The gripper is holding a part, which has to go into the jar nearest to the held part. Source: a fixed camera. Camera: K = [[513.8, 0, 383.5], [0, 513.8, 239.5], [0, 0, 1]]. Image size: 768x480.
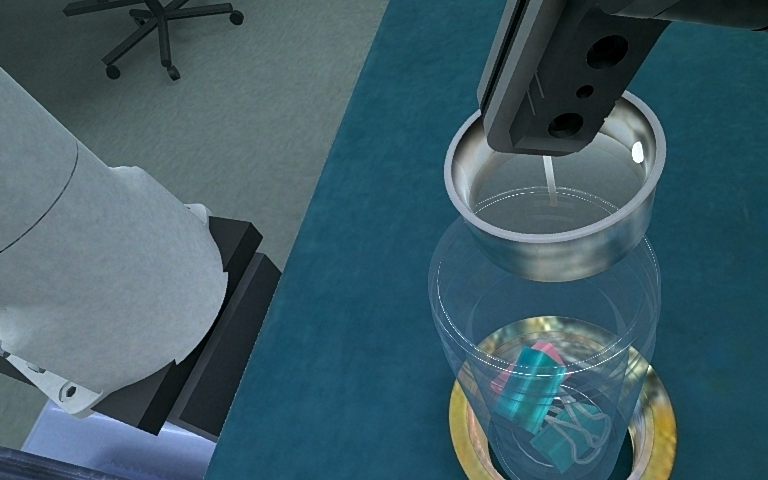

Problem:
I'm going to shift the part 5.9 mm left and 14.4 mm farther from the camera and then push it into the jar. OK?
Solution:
No. That move goes the wrong way. Swing the part's top 4° right, pivoting on its bottom. Shift the part 5.9 mm left and 14.4 mm closer to the camera. Then push it straight in.
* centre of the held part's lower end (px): (554, 205)
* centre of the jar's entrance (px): (536, 270)
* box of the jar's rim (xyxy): [439, 193, 646, 363]
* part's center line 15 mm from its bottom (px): (549, 170)
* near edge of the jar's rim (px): (541, 365)
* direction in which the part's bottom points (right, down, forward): [0.35, 0.54, 0.77]
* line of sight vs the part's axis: 36°
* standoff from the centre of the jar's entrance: 10.0 mm
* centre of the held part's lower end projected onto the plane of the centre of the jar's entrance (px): (555, 226)
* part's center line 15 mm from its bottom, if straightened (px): (553, 169)
